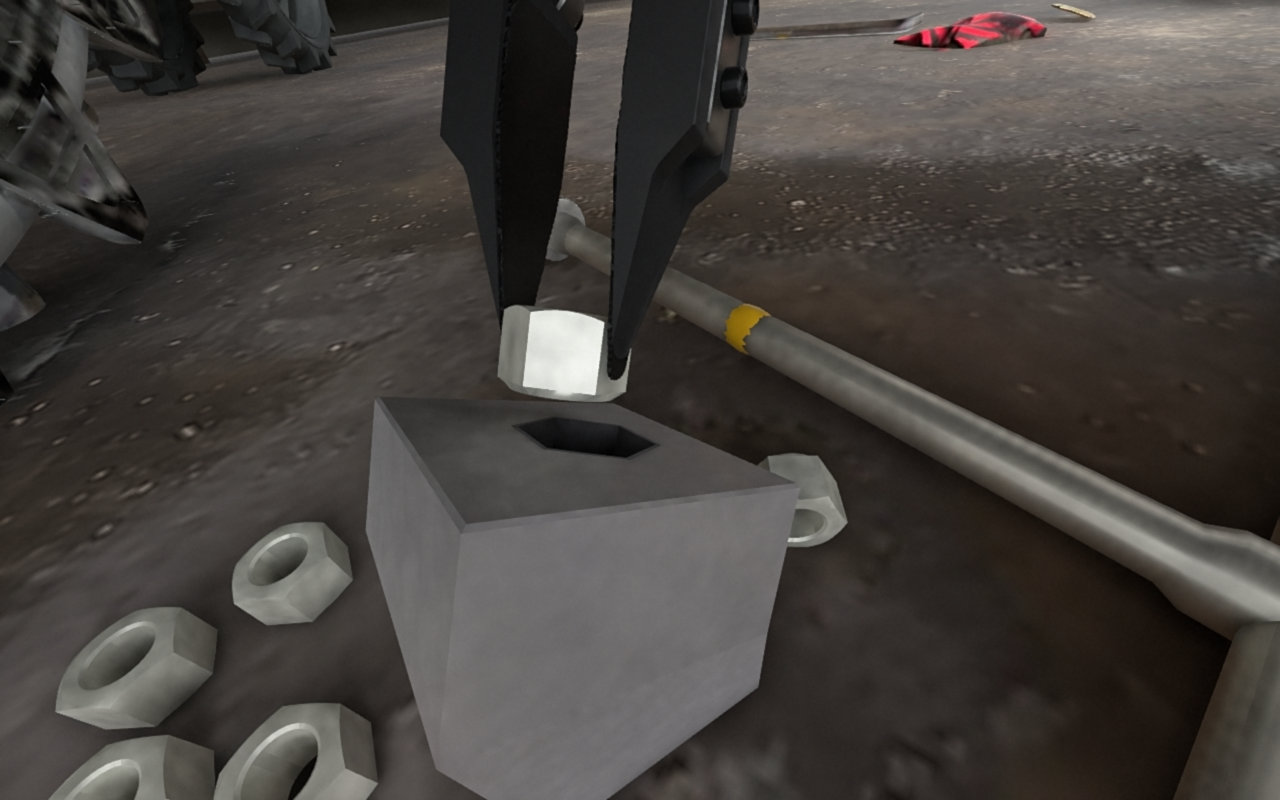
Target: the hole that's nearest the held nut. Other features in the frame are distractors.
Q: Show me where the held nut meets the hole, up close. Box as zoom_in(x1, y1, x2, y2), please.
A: zoom_in(380, 240, 700, 560)
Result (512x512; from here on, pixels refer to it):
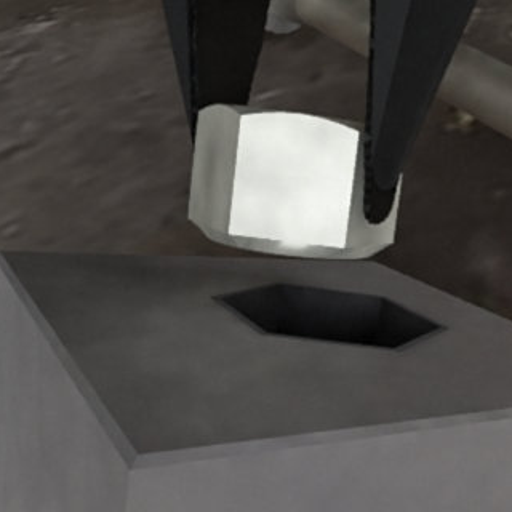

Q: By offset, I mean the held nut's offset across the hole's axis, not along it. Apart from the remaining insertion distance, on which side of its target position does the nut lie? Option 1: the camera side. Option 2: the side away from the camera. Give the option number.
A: 2

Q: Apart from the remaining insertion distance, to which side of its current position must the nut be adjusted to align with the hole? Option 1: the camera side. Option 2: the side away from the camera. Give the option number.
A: 1

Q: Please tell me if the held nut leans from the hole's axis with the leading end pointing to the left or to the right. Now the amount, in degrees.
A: 1° right

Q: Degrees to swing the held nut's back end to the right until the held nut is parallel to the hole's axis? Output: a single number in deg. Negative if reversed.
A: 1

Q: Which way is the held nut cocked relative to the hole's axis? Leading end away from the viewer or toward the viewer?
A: Toward
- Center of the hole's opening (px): (332, 312)
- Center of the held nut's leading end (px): (290, 244)
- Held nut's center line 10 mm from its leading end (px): (300, 154)
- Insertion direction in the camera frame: [-0.16, 0.97, 0.17]
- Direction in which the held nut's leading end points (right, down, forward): [-0.13, 0.98, 0.12]
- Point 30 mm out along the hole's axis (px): (375, 20)
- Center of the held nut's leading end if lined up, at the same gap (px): (339, 261)
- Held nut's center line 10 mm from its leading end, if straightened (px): (302, 154)
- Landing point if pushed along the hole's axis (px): (283, 292)
